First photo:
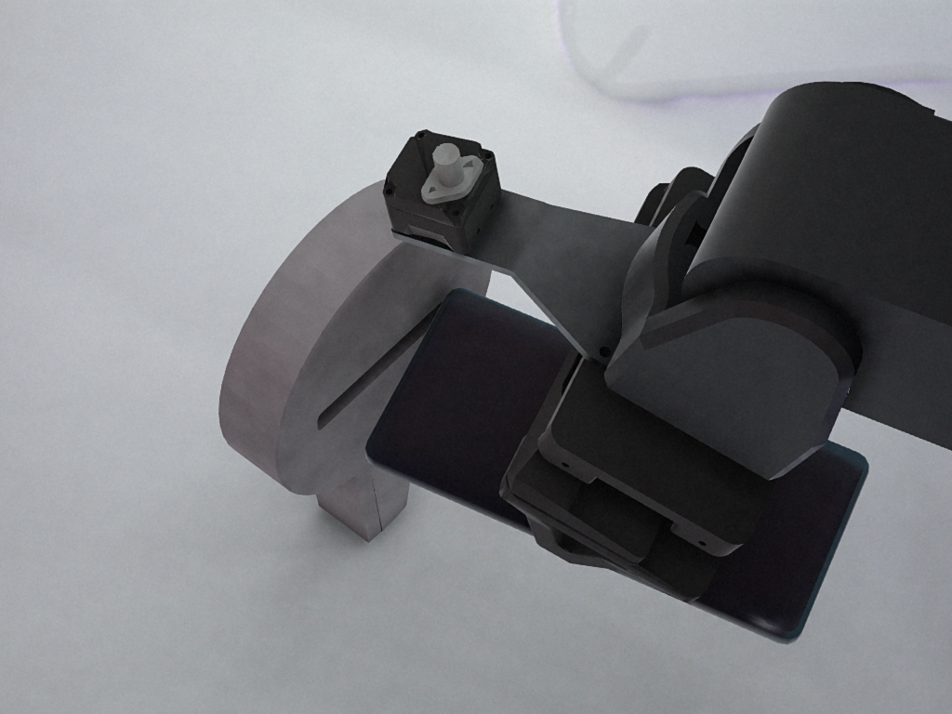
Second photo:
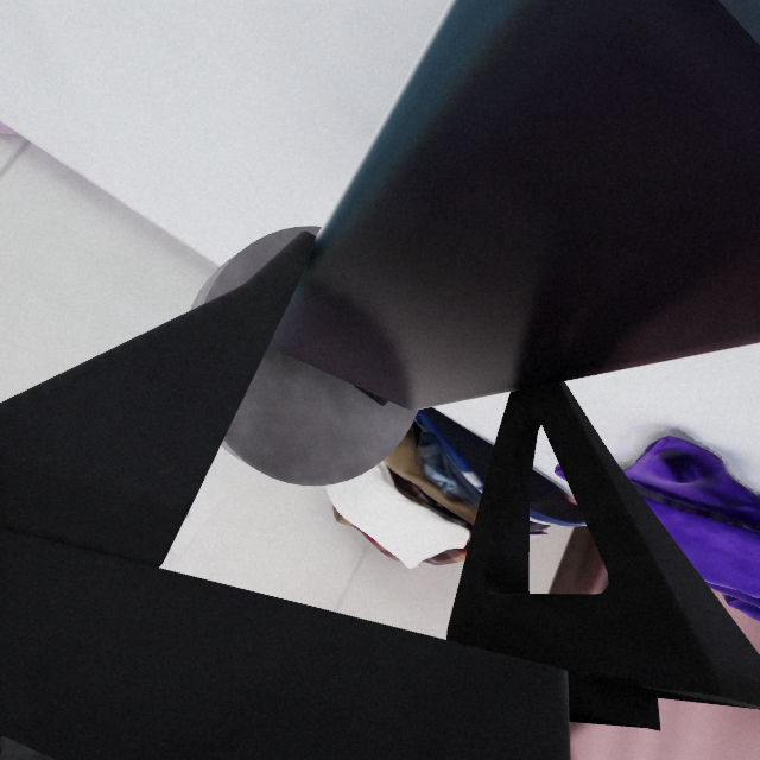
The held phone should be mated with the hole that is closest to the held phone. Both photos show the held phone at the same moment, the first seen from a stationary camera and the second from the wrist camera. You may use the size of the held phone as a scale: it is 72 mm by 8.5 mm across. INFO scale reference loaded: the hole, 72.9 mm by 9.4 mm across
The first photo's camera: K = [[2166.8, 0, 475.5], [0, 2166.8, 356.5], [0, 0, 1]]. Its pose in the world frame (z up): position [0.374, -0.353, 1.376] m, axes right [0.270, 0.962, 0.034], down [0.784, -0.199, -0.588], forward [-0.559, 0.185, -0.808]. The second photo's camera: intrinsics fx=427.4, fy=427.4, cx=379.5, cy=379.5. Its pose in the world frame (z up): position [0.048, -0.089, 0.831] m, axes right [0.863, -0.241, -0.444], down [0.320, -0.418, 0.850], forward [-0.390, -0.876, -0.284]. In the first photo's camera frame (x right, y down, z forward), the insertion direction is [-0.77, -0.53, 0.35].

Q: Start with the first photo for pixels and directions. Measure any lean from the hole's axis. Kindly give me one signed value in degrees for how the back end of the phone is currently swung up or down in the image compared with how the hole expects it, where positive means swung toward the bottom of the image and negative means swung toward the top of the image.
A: -12°
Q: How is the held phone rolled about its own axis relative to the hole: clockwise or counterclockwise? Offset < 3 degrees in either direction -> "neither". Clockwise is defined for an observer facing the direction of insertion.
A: counterclockwise
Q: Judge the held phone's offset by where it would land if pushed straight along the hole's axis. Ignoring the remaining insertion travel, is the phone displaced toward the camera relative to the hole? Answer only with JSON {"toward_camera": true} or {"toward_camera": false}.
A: {"toward_camera": true}
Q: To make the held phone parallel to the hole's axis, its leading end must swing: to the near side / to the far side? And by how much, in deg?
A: 10 degrees to the far side
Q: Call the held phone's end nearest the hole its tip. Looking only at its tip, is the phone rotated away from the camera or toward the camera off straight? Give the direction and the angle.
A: Toward the camera, 10°
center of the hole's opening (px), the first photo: (389, 358)
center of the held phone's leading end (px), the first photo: (406, 370)
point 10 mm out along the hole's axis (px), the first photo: (411, 373)
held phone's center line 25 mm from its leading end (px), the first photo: (474, 399)
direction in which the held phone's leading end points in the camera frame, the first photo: [-0.91, -0.38, 0.18]
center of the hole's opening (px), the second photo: (332, 357)
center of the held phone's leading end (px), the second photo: (343, 370)
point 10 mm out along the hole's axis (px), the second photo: (343, 357)
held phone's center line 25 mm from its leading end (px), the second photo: (364, 359)
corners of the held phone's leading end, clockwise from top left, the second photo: (270, 326), (413, 394), (408, 410), (262, 344)
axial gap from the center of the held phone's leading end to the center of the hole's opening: 10 mm
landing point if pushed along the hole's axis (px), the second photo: (331, 370)
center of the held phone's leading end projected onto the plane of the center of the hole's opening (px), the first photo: (384, 354)
